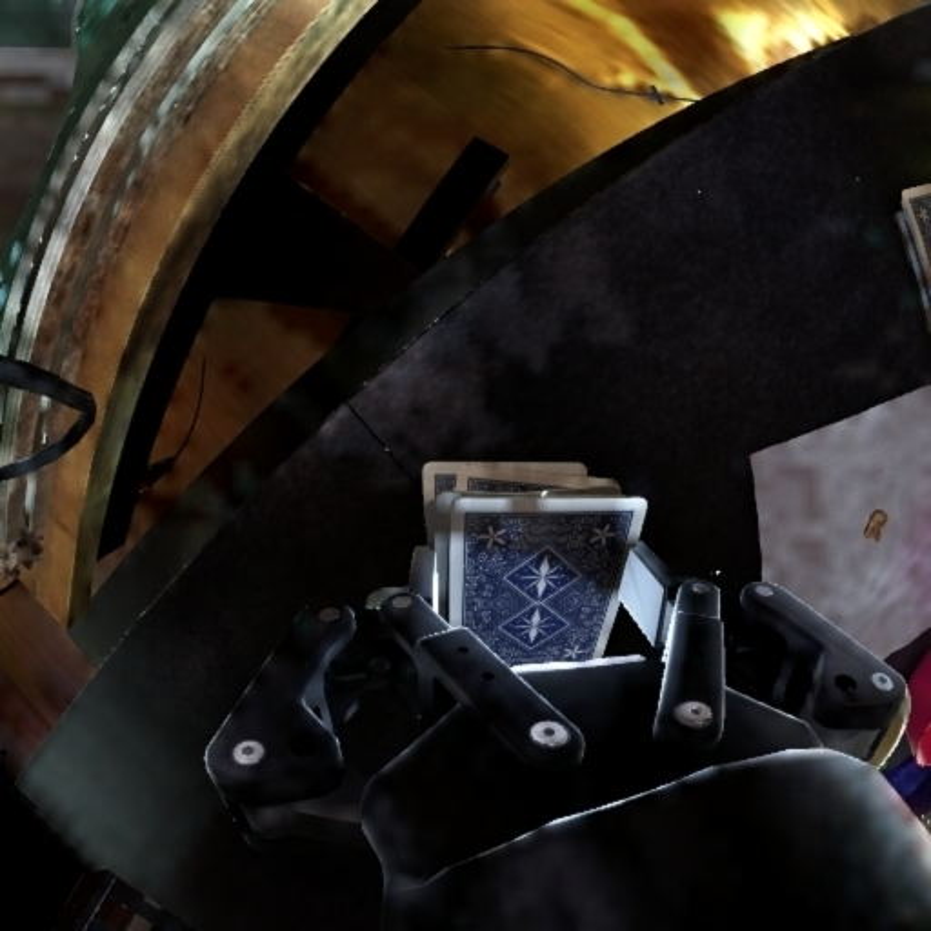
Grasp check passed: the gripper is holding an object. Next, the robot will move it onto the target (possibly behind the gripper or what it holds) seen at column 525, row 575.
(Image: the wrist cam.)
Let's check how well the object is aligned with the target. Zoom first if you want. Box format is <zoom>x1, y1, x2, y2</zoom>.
<zoom>340, 350, 740, 750</zoom>
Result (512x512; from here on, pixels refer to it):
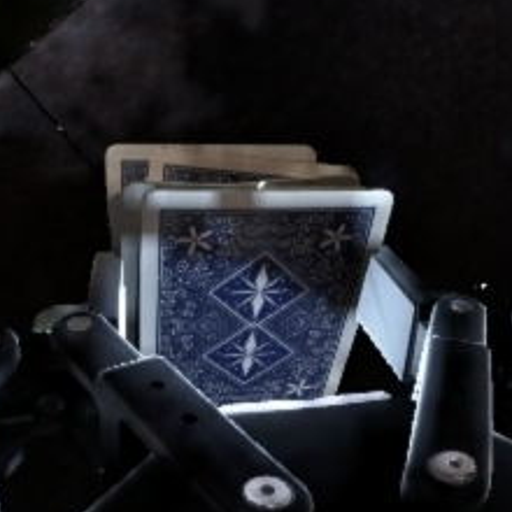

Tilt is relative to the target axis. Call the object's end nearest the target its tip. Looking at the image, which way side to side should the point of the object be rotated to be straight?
Right

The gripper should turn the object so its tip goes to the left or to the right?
So the tip goes to the right.

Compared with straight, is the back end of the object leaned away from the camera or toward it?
Away from the camera

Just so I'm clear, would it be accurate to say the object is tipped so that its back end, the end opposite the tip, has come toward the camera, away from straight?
No

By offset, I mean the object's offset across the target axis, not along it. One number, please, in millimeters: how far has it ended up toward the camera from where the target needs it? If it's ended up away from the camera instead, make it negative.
+4.4 mm

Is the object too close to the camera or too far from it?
Too close

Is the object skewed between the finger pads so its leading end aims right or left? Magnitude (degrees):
Unclear from this view: somewhere between 7° left and 25° right. I'd look again from closer, or from another side.

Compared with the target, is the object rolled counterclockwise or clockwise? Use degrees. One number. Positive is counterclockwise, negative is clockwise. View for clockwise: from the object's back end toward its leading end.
5

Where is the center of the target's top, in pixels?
(237, 290)

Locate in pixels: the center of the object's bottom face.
(236, 313)

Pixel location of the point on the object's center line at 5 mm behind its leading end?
(238, 325)

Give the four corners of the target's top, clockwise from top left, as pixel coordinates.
(149, 145), (360, 167), (307, 403), (129, 388)

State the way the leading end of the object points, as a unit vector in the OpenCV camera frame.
[-0.02, -0.48, 0.88]

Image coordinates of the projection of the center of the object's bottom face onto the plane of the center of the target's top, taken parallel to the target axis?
(233, 278)
